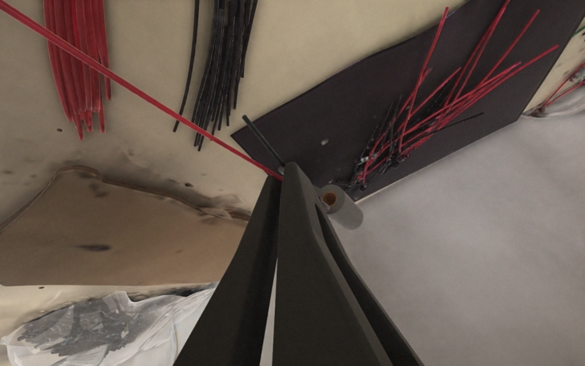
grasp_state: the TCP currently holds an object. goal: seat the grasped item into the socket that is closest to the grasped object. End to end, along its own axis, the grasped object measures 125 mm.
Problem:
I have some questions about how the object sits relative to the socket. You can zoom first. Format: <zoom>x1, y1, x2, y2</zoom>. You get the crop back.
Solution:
<zoom>280, 170, 380, 270</zoom>
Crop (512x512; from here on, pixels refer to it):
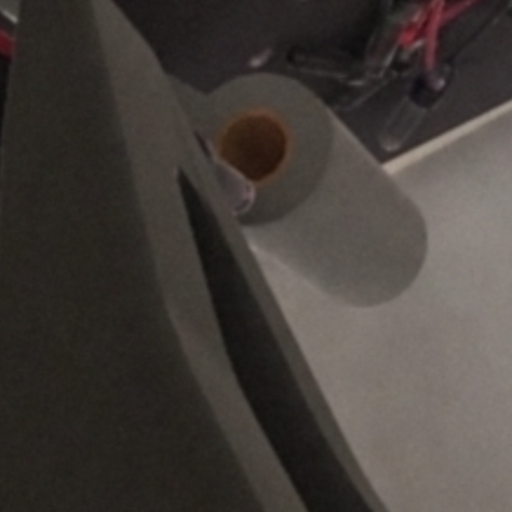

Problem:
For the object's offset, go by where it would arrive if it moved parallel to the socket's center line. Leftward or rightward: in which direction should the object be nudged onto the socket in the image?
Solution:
Leftward

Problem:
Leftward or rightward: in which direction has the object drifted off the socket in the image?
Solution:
Rightward

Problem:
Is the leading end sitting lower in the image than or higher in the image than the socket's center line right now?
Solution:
lower

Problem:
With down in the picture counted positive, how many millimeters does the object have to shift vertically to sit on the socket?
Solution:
-9.0 mm

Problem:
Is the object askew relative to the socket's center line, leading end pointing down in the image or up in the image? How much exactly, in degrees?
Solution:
up, 1°

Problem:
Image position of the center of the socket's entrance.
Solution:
(253, 147)

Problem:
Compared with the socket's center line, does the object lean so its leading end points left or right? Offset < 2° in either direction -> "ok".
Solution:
ok

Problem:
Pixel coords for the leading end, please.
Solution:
(238, 197)

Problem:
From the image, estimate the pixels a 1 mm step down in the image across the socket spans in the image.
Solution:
9.0

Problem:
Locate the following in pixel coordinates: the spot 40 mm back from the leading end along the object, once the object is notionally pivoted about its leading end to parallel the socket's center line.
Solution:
(28, 36)

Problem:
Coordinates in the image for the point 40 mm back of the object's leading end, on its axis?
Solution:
(17, 49)

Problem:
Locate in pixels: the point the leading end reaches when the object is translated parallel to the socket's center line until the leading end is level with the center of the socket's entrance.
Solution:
(278, 228)

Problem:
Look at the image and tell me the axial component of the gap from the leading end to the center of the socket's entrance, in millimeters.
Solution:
11.2 mm
